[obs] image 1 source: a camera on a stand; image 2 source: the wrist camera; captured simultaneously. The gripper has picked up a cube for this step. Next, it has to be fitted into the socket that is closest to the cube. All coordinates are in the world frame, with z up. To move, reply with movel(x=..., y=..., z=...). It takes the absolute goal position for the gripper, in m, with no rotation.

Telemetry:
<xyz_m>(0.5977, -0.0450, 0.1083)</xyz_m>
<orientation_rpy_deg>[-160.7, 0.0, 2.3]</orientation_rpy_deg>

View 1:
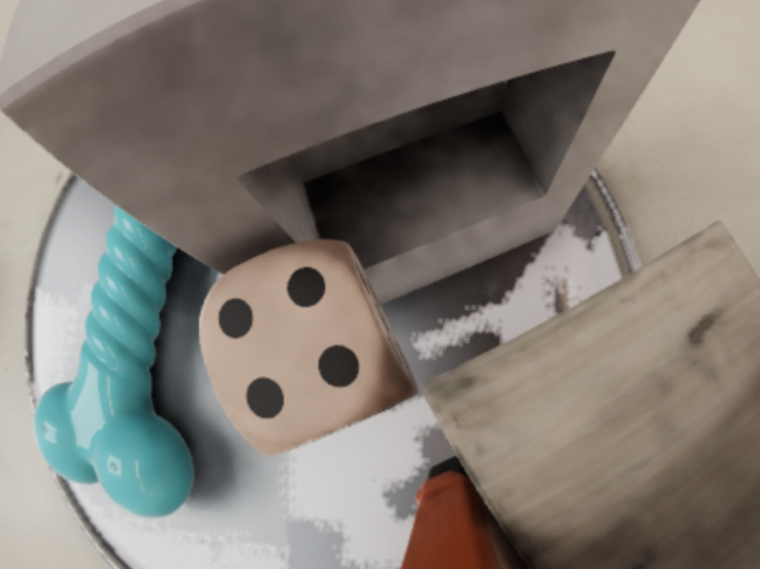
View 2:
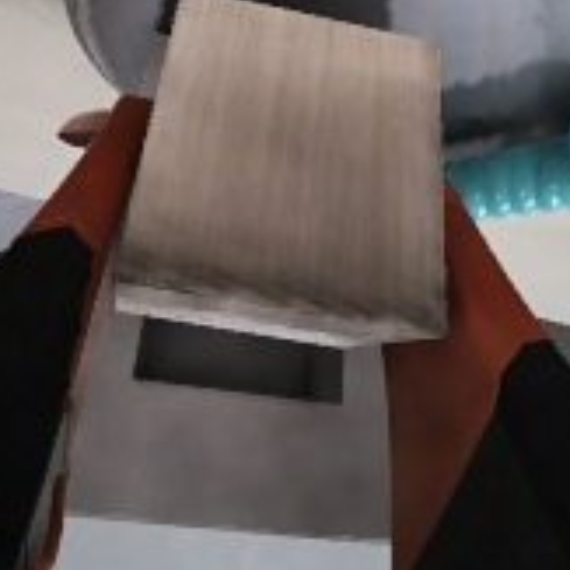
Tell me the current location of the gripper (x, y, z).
(0.5977, -0.0450, 0.1083)
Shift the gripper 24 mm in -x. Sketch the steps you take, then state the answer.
Now at (0.5977, -0.0450, 0.1083)
Move by (-0.0240, 0.0000, 0.0000)
x: 0.5977 - 0.0240 = 0.5737
y: -0.0450 + 0.0000 = -0.0450
z: 0.1083 + 0.0000 = 0.1083
Final answer: movel(x=0.5737, y=-0.0450, z=0.1083)
